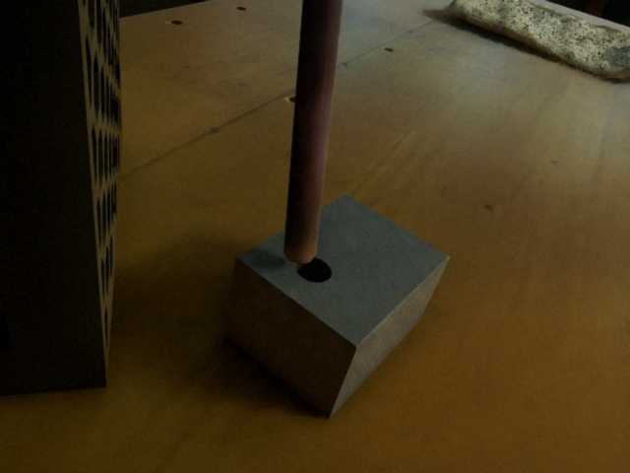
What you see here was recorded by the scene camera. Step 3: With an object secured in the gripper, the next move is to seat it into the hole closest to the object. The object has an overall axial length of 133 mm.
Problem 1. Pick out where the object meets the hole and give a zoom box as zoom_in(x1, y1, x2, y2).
zoom_in(210, 150, 380, 320)
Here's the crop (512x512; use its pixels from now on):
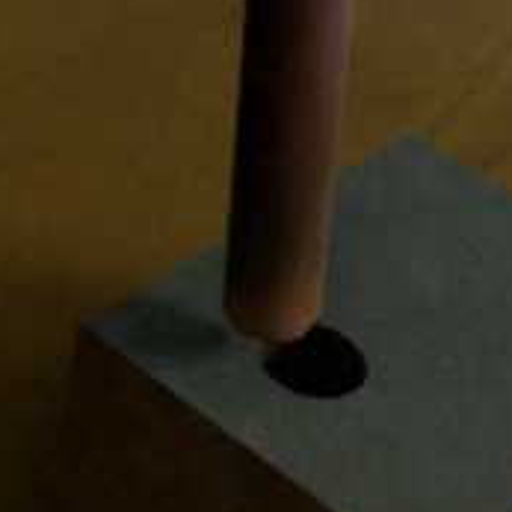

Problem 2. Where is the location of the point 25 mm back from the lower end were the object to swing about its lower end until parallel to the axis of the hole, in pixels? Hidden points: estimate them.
(324, 103)

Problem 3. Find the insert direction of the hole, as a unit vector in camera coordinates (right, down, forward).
[-0.20, 0.77, 0.61]

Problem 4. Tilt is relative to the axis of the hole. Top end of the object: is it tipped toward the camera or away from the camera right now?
away

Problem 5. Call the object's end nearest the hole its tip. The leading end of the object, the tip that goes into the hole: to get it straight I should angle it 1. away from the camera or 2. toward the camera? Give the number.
1

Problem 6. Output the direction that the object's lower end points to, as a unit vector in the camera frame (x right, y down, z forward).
[-0.09, 0.89, 0.44]

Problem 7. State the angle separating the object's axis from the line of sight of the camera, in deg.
61 degrees

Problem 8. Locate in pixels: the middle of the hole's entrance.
(311, 359)

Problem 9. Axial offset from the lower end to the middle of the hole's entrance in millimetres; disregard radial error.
3.8 mm

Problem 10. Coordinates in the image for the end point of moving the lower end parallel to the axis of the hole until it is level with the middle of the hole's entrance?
(261, 355)

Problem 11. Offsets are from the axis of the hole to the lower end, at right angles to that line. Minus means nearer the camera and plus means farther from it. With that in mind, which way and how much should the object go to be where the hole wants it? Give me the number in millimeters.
+1.4 mm

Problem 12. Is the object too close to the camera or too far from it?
Too close

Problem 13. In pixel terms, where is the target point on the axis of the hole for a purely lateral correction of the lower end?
(320, 329)

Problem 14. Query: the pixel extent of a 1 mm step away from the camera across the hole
6.9

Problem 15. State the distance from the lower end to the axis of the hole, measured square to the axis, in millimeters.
4.9 mm
